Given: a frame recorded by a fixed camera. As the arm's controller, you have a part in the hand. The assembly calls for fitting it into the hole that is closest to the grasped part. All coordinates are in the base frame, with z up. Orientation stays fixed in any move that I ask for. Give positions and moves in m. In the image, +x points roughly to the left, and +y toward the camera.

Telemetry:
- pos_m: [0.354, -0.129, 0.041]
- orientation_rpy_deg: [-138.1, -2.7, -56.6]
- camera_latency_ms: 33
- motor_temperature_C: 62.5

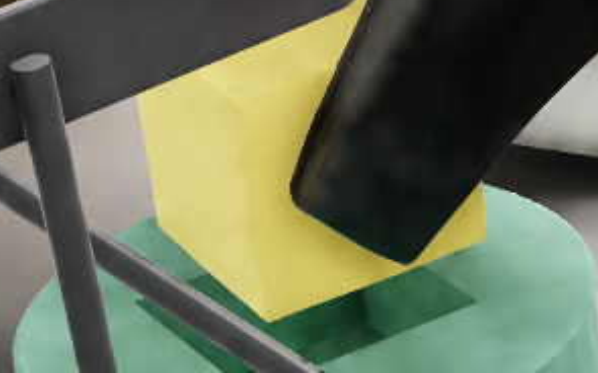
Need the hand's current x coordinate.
0.354
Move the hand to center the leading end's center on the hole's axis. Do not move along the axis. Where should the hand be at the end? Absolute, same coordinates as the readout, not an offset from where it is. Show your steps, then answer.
Now at [0.354, -0.129, 0.041]
Move by [0.004, 0.005, 0.000]
x: 0.354 + 0.004 = 0.358
y: -0.129 + 0.005 = -0.124
z: 0.041 + 0.000 = 0.041
Answer: [0.358, -0.124, 0.041]
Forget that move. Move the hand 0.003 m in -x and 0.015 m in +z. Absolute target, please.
[0.351, -0.129, 0.056]
